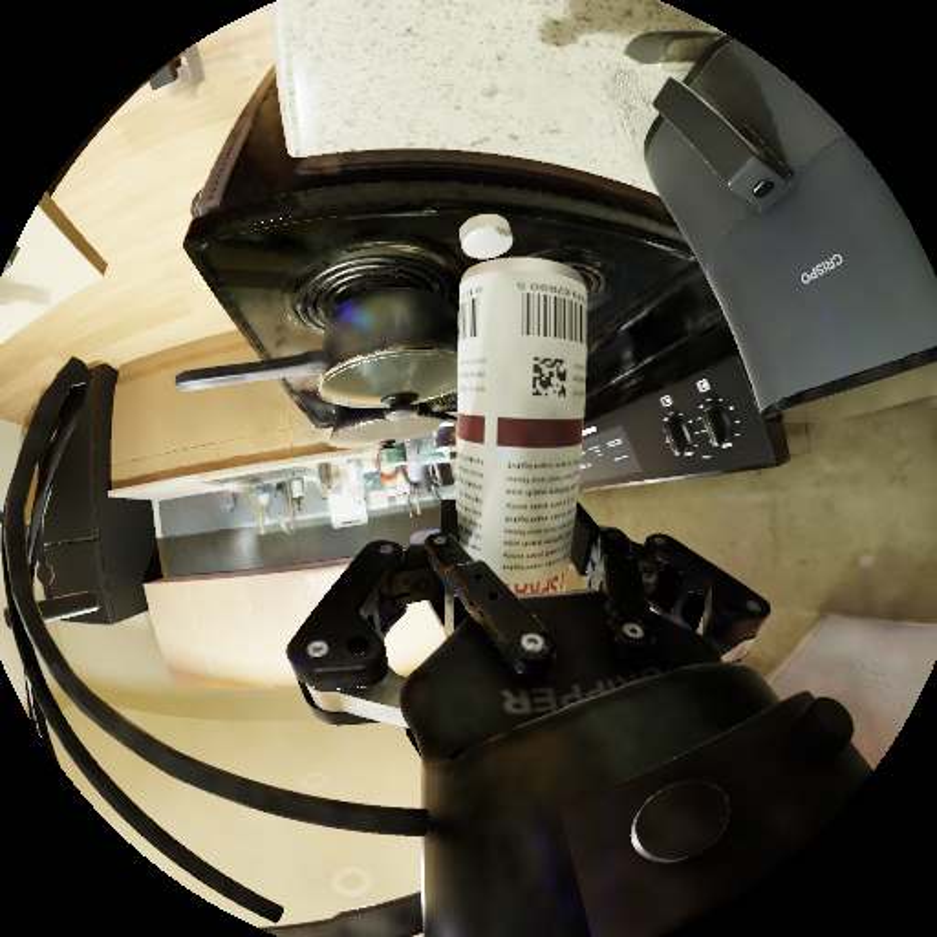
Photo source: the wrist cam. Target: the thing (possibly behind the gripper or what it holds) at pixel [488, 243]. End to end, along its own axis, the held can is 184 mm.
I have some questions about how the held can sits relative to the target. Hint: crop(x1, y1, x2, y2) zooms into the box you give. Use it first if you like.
crop(240, 100, 660, 520)
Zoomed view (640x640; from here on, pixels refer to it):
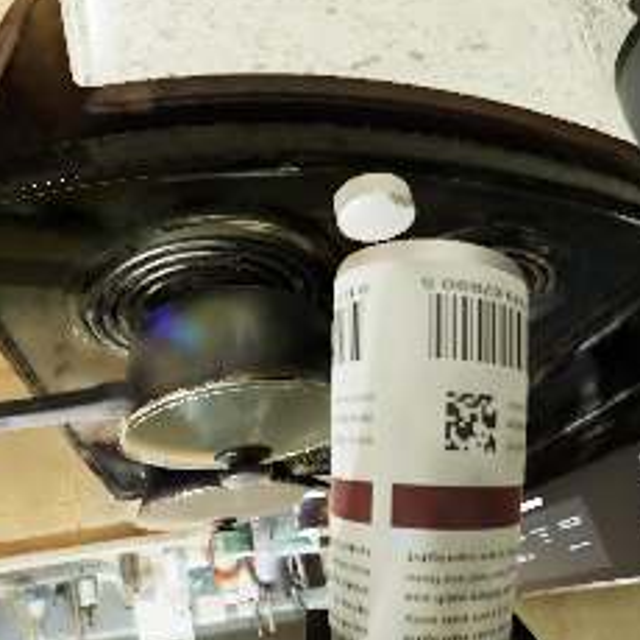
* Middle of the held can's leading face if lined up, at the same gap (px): (399, 302)
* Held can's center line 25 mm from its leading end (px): (430, 355)

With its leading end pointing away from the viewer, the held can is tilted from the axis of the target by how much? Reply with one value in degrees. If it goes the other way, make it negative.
-15

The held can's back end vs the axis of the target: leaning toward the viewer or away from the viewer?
Away
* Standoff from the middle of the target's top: 34.8 mm
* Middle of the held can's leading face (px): (430, 269)
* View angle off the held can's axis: 72 degrees

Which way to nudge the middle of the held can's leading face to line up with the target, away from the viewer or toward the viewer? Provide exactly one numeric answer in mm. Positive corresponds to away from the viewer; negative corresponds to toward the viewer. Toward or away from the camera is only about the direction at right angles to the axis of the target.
+13.5

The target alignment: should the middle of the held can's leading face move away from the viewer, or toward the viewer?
Away
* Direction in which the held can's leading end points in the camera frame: [0.02, -0.97, -0.23]
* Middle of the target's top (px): (377, 218)
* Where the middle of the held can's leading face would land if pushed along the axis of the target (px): (404, 184)
